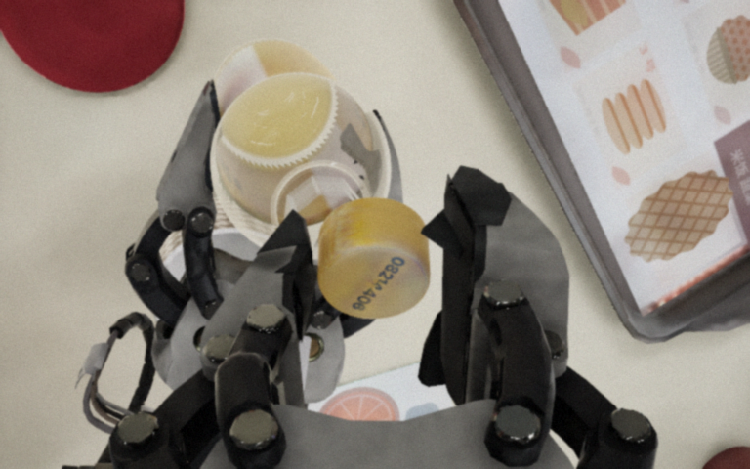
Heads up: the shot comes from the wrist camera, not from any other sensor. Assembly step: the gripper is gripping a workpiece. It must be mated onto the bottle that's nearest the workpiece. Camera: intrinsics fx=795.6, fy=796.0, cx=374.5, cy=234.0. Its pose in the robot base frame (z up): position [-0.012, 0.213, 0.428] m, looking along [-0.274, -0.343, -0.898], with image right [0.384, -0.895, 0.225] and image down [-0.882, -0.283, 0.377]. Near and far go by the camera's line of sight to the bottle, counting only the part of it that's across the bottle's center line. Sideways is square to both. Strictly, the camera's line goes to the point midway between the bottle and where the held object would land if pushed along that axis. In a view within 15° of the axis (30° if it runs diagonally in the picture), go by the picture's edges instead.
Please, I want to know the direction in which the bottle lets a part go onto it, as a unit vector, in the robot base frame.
[0.00, 0.00, -1.00]
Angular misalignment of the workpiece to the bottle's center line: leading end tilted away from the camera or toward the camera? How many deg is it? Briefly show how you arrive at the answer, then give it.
Leading end at (373, 237)
10 mm back along its center line: (373, 264)
If it were straight, that would be at (382, 252)
The difference has a component of 8.4 px away from the camera
At about 3.45 px/mm, that's 8.4 / 3.45 = 2.4 mm
Its back end leans asin(2.4 / 10) = 14° that way, so its leading end points toward the camera
So: 14° toward
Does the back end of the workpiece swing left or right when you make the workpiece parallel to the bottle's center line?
Right
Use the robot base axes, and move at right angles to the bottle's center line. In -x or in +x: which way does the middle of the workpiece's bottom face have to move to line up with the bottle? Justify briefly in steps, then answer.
Move right ≈ -9.5 mm, along [0.74, -0.67, 0.00]
Move away from the camera ≈ -2.3 mm, along [-0.67, -0.74, 0.00]
x: -9.5 × 0.74 + -2.3 × -0.67 = -5.5 mm
So: -x
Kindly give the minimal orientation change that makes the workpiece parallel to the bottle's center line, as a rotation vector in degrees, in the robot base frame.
[2, 24, 0]
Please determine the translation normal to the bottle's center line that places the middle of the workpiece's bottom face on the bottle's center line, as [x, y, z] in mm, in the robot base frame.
[-5.6, 8.0, 0.0]
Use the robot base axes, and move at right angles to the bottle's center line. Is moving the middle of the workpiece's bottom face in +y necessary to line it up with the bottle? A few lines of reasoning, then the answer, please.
Move right ≈ -9.5 mm, along [0.74, -0.67, 0.00]
Move away from the camera ≈ -2.3 mm, along [-0.67, -0.74, 0.00]
y: -9.5 × -0.67 + -2.3 × -0.74 = 8.1 mm
So: Yes
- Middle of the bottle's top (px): (329, 229)
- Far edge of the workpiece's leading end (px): (395, 271)
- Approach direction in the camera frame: [-0.23, -0.38, 0.90]
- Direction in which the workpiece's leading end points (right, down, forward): [-0.01, -0.69, 0.72]
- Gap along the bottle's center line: 12.6 mm
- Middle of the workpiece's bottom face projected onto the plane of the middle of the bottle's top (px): (363, 220)
